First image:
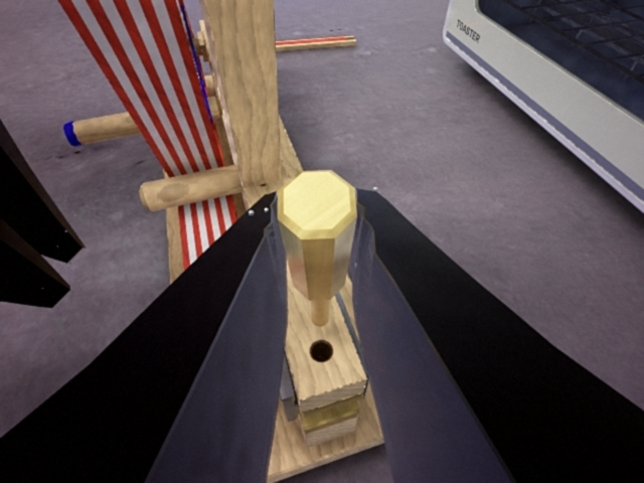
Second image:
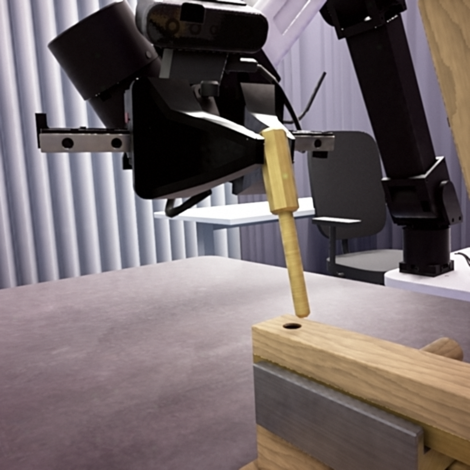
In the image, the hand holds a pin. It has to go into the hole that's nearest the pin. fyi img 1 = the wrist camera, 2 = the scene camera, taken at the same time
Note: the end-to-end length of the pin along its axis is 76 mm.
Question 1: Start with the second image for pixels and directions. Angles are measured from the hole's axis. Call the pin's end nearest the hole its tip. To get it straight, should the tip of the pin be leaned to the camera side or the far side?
Lean it 14° to the far side.

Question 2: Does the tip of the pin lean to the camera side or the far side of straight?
It leans to the camera side, by 14°.

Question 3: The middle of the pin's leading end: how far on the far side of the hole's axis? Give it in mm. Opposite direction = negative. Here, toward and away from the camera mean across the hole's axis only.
-7
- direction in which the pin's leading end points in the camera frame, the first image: [0.00, 0.41, 0.91]
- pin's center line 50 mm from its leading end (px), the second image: (281, 193)
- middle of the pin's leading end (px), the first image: (320, 318)
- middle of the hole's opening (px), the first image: (321, 350)
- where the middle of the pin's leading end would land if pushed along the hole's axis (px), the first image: (320, 326)
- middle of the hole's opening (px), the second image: (292, 325)
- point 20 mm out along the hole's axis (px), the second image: (290, 278)

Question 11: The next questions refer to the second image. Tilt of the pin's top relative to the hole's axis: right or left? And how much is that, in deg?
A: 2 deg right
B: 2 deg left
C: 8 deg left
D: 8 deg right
C
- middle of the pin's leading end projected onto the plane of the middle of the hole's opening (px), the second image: (304, 332)

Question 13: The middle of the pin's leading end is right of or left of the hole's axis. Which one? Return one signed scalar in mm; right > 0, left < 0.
5

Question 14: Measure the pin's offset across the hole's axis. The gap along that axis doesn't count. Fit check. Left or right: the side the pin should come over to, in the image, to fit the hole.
Left
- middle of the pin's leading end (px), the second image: (303, 317)

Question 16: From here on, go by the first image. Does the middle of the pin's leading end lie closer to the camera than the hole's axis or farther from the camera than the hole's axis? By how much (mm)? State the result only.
farther, 9 mm

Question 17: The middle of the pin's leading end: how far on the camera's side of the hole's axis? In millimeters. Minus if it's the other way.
-9

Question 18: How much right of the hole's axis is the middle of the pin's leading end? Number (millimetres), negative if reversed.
0
